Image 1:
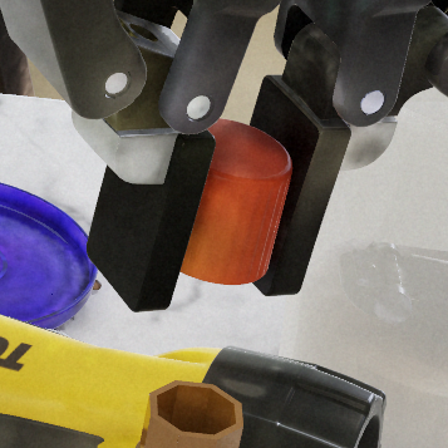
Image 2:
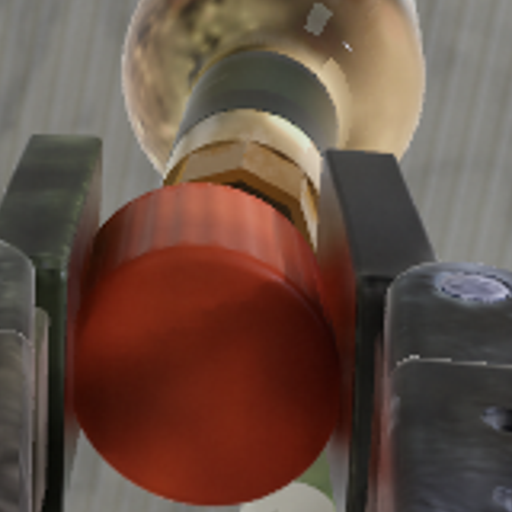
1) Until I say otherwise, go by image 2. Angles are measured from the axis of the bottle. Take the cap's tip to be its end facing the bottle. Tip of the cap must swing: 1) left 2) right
2
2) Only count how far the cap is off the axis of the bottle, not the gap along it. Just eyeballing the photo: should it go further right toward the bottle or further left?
It should go further right.
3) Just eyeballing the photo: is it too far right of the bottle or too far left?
It's too far left.
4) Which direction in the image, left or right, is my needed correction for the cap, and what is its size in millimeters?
Right, 2 mm
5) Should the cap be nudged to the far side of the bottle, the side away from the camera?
Yes
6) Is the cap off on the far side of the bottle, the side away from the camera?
No
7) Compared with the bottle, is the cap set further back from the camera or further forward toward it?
Further forward
